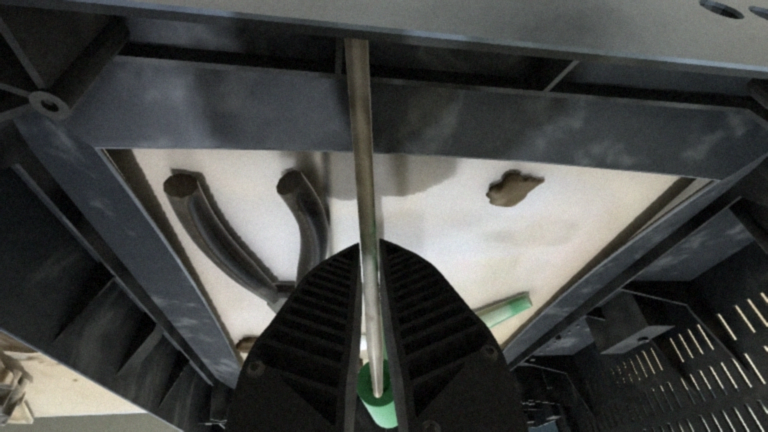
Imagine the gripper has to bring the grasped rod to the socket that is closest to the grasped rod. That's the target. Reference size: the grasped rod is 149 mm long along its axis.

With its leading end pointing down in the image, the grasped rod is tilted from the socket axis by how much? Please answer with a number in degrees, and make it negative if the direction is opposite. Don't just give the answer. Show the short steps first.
Leading end at (377, 393)
50 mm back along its center line: (373, 324)
If it were straight, that would be at (363, 358)
The difference has a component of 35.6 px up in the image
At about 2.83 px/mm, that's 35.6 / 2.83 = 12.6 mm
Its back end leans asin(12.6 / 50) = 15° that way, so its leading end points down in the image
Answer: +15

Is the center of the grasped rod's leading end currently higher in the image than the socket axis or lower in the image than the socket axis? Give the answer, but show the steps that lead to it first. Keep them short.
Leading end at (377, 393), socket at (378, 381)
Gap along the axis ≈ 9.2 mm
Pushed straight in, it lands at (379, 397)
Its miss has a component of 16.1 px down in the image
Scale that way ≈ 2.28 px/mm
Offset = 16.1 / 2.28 = 7.1 mm
Answer: Lower

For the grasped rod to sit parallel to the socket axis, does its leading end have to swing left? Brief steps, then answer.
Leading end at (377, 393)
50 mm back along its center line: (373, 324)
If it were straight, that would be at (363, 358)
The difference has a component of 9.1 px right
At about 2.82 px/mm, that's 9.1 / 2.82 = 3.2 mm
Its back end leans asin(3.2 / 50) = 4° that way, so its leading end points left
Answer: No

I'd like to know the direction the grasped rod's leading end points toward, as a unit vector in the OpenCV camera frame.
[0.02, 0.80, 0.60]

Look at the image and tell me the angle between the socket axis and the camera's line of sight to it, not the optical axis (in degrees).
15°

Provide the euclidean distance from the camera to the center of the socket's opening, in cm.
19.2 cm

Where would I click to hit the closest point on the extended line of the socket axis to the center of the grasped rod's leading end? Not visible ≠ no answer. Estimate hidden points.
(376, 376)

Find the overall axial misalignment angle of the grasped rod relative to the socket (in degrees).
15°
